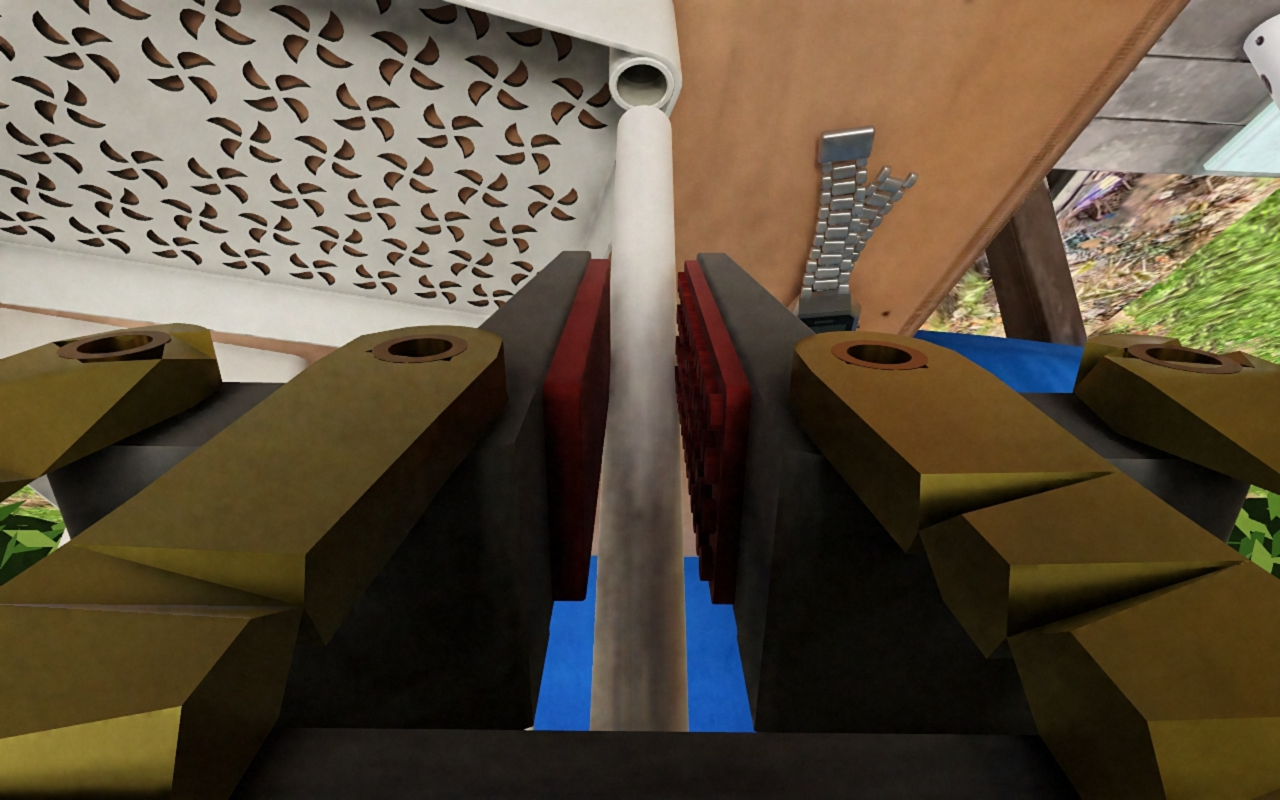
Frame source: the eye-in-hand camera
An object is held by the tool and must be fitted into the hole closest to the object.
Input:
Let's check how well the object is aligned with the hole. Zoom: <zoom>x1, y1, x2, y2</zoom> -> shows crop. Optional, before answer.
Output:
<zoom>420, 0, 790, 370</zoom>
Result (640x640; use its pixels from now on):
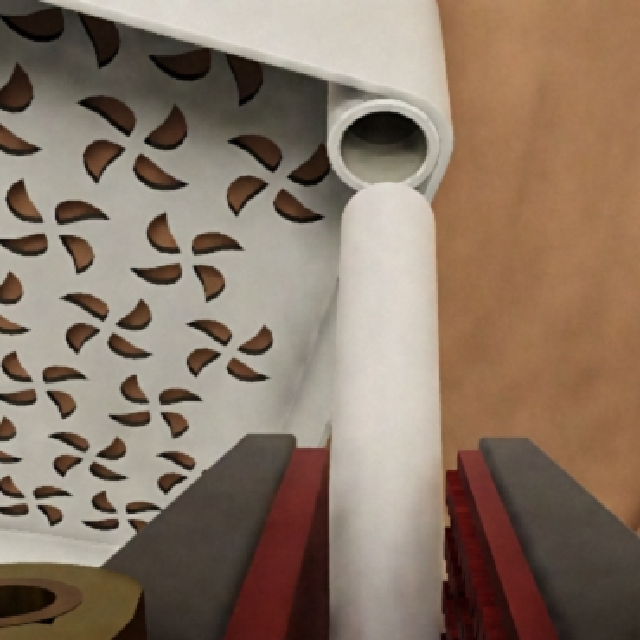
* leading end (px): [388, 224]
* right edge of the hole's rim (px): [427, 150]

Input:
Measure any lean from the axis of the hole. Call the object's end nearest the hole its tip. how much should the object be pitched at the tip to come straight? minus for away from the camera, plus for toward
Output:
+9°

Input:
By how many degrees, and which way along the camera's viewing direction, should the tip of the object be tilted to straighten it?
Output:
9° toward the camera
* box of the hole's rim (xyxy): [341, 113, 427, 186]

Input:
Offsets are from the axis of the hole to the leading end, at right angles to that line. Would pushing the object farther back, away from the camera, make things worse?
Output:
No
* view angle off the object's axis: 34 deg
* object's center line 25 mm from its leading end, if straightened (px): [391, 374]
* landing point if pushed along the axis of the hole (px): [386, 116]
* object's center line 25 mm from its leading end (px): [387, 351]

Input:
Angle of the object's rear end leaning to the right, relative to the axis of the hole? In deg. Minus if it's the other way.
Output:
-1
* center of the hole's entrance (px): [383, 151]
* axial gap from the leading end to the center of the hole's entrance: 20.4 mm
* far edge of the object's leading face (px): [388, 264]
